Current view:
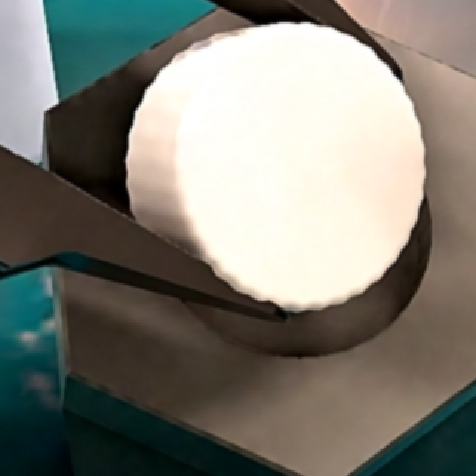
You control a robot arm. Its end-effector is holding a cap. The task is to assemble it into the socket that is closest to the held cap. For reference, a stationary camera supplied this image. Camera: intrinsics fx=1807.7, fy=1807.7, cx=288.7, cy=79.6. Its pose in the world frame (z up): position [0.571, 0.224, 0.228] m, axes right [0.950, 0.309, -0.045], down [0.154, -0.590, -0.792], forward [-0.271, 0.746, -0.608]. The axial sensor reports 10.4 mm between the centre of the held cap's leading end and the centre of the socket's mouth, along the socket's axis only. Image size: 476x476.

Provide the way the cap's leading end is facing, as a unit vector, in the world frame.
[-0.69, 0.47, -0.55]

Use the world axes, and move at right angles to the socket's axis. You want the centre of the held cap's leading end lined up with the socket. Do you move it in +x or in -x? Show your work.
Move right ≈ 7.8 mm, along [0.95, 0.07, -0.31]
Move away from the camera ≈ -0.7 mm, along [0.06, 0.93, 0.37]
x: 7.8 × 0.95 + -0.7 × 0.06 = 7.4 mm
Answer: +x

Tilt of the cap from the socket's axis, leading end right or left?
Left

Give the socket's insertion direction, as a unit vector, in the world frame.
[-0.32, 0.37, -0.87]

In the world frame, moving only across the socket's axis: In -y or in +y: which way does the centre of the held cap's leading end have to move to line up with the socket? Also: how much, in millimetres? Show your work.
Move right ≈ 7.8 mm, along [0.95, 0.07, -0.31]
Move away from the camera ≈ -0.7 mm, along [0.06, 0.93, 0.37]
y: 7.8 × 0.07 + -0.7 × 0.93 = -0.1 mm
Answer: -y, 0.1 mm

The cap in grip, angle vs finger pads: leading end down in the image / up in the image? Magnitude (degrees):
0°

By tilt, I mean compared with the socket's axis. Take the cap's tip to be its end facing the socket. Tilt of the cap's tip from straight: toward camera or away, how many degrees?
Away, 12°

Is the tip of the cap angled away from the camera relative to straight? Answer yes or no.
yes
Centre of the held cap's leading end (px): (251, 167)
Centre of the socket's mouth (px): (293, 220)
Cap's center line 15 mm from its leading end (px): (307, 166)
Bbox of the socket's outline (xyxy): [151, 91, 431, 358]
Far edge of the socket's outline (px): (337, 101)
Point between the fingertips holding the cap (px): (345, 198)
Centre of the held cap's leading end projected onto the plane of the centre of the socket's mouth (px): (241, 196)
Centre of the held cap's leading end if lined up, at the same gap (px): (304, 192)
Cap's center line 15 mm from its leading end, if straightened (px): (266, 122)
